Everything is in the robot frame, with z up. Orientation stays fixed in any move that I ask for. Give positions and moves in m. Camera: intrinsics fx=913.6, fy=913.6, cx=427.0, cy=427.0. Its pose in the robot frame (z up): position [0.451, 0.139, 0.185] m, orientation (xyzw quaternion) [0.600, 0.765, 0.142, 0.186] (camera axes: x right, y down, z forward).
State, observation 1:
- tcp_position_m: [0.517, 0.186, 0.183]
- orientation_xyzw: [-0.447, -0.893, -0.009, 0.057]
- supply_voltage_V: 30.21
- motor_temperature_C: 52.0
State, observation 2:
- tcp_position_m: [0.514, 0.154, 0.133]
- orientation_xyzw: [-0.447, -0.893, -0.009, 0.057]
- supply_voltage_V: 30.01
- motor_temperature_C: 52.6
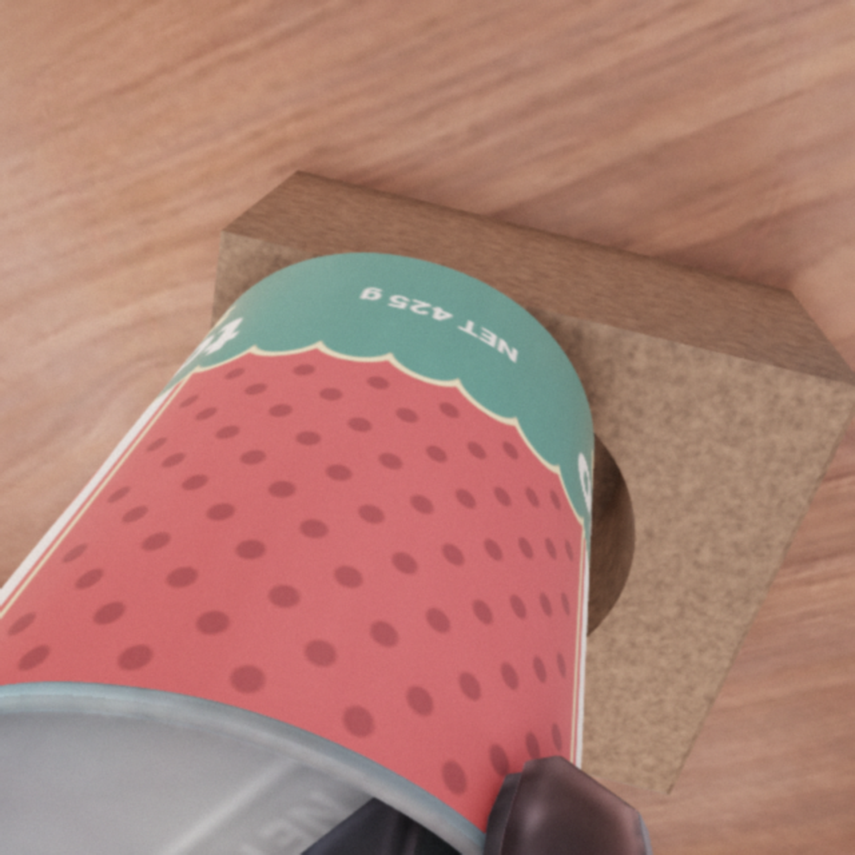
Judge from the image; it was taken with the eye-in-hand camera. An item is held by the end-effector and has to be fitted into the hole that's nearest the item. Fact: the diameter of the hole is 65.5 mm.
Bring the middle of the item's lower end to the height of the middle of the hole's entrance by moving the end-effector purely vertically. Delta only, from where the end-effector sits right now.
[0.000, 0.000, -0.006]
